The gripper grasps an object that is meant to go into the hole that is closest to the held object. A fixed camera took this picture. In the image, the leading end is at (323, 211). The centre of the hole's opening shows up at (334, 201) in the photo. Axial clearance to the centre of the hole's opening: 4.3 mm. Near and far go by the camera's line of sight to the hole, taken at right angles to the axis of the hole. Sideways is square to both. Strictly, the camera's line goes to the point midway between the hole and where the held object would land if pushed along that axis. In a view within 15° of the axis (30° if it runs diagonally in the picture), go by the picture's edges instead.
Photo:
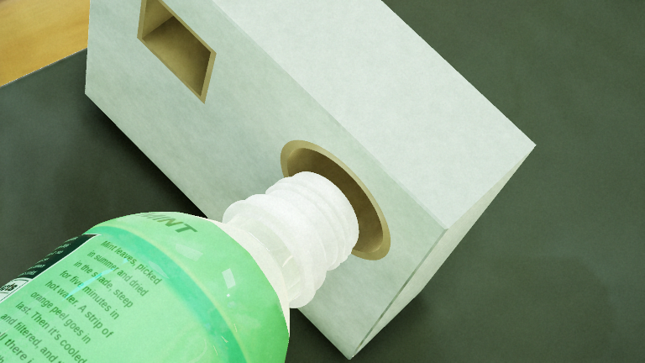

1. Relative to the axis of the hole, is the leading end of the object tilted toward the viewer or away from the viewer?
Away
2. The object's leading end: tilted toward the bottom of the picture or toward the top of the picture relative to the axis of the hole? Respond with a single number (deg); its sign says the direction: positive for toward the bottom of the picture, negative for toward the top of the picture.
3
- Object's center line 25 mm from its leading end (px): (261, 260)
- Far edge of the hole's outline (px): (314, 218)
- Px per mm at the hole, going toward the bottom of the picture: 3.7
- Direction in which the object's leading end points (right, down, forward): [0.65, -0.49, 0.58]
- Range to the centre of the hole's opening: 33.4 cm
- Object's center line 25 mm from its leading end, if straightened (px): (258, 268)
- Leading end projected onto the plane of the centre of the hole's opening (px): (334, 201)
